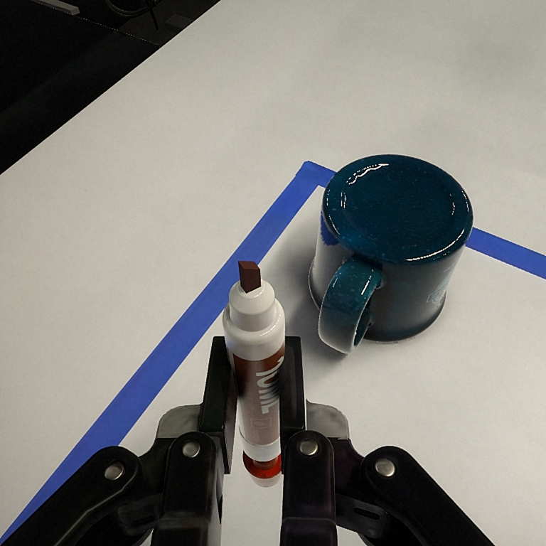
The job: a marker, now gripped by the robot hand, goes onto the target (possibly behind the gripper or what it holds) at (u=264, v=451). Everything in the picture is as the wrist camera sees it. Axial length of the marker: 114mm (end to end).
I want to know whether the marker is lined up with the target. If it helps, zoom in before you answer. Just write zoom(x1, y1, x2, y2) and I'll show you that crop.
zoom(210, 380, 310, 480)
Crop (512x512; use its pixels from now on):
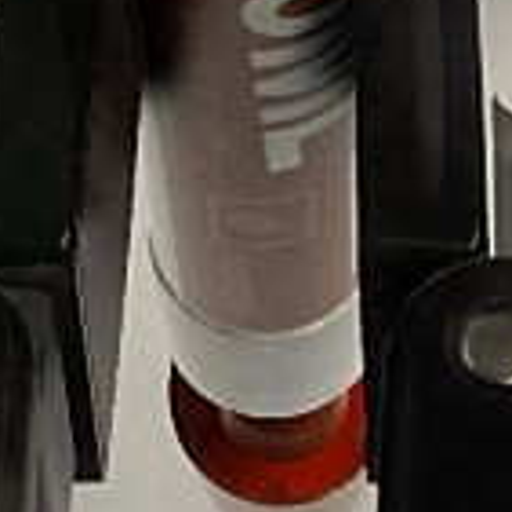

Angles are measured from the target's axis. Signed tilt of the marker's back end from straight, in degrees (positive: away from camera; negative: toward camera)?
+3°

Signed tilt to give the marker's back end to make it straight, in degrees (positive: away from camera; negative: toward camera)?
-3°

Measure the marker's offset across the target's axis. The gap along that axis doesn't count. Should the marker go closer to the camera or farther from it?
Closer

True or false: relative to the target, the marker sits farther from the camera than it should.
True
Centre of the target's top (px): (280, 365)
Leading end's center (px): (273, 305)
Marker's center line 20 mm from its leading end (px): (265, 203)
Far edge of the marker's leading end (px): (264, 198)
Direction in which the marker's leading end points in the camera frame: [0.02, 0.62, 0.78]
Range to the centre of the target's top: 23.3 cm
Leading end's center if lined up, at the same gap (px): (278, 342)
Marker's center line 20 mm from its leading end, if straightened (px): (265, 214)
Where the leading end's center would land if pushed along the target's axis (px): (275, 330)
